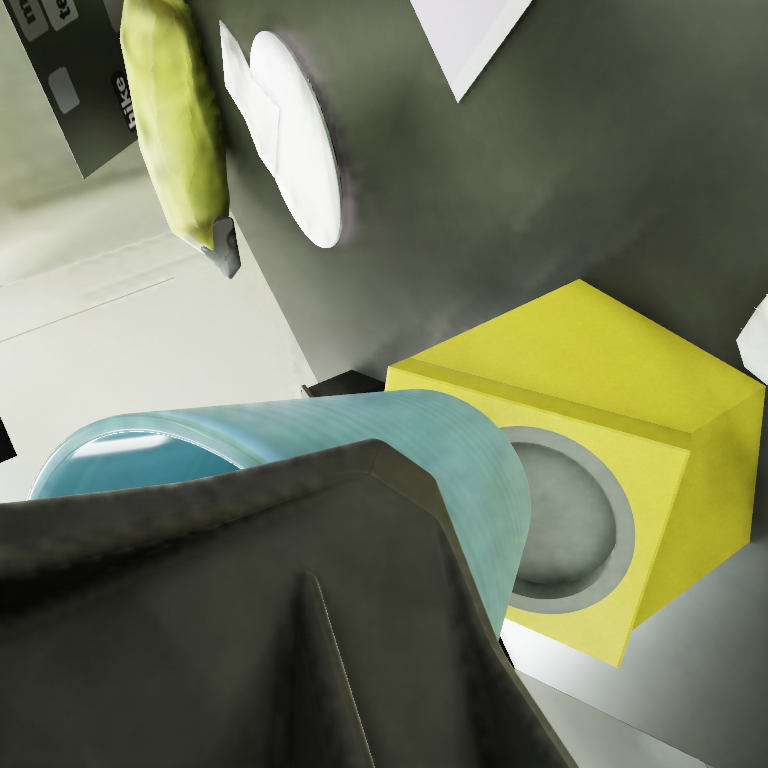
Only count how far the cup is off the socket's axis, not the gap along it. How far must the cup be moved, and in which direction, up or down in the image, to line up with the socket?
32.0 mm down

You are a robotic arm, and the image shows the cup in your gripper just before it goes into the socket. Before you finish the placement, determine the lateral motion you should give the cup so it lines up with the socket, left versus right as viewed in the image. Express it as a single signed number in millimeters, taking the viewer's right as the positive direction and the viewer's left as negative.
+13.7 mm

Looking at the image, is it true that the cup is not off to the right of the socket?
Yes

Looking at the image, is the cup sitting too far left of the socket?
Yes

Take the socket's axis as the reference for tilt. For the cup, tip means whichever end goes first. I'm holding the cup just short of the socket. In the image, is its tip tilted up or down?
Down
